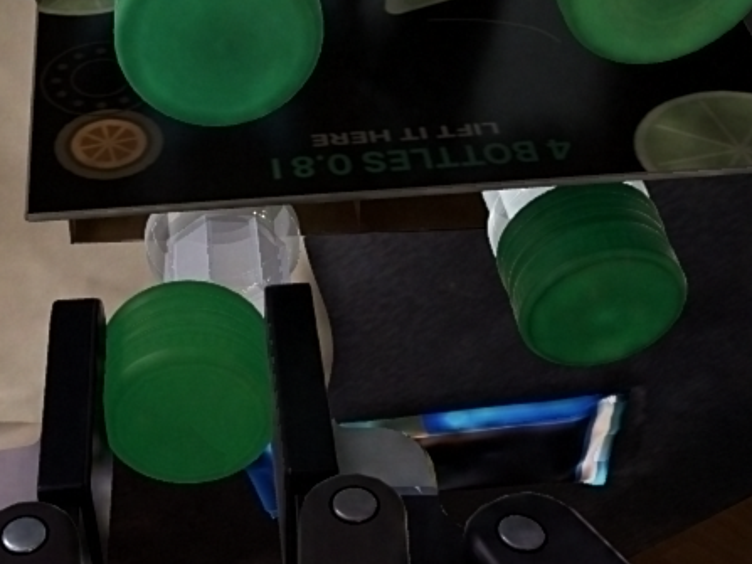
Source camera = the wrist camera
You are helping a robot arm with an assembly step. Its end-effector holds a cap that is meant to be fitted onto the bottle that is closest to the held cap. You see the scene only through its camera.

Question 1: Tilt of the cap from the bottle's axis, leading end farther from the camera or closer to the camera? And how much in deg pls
9 degrees farther
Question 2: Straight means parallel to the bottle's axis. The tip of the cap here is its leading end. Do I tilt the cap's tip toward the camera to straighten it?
Yes.
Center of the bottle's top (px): (229, 324)
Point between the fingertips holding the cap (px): (188, 344)
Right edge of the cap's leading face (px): (270, 338)
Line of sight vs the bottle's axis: 46 degrees
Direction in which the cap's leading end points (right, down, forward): [-0.04, -0.63, 0.78]
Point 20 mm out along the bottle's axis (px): (237, 426)
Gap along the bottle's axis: 0.004 m
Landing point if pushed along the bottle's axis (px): (185, 327)
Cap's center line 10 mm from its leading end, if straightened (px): (188, 394)
